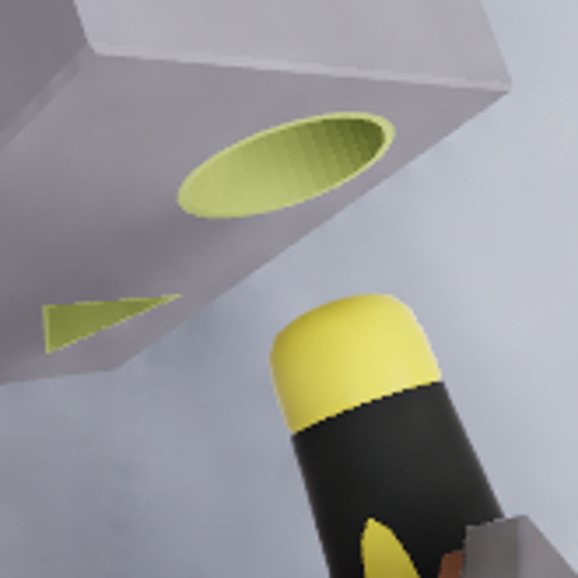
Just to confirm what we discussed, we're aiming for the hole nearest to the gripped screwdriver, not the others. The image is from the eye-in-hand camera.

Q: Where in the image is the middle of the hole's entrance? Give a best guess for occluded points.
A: [287, 168]

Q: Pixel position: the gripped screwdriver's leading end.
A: [329, 306]

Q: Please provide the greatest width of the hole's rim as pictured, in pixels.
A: 207 px

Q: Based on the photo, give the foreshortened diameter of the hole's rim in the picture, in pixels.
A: 72 px

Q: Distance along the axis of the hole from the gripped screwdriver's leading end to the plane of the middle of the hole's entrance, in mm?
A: 12.5 mm

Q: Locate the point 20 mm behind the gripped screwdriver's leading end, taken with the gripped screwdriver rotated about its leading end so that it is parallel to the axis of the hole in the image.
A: [410, 531]

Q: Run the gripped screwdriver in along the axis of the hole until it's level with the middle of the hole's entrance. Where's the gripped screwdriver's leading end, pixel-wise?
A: [280, 171]

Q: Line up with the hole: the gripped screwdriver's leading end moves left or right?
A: Right

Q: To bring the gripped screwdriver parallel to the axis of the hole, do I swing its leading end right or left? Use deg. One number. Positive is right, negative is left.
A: 0

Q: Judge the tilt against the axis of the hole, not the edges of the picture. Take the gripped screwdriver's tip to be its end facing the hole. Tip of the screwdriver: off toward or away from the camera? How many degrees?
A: Toward, 4°
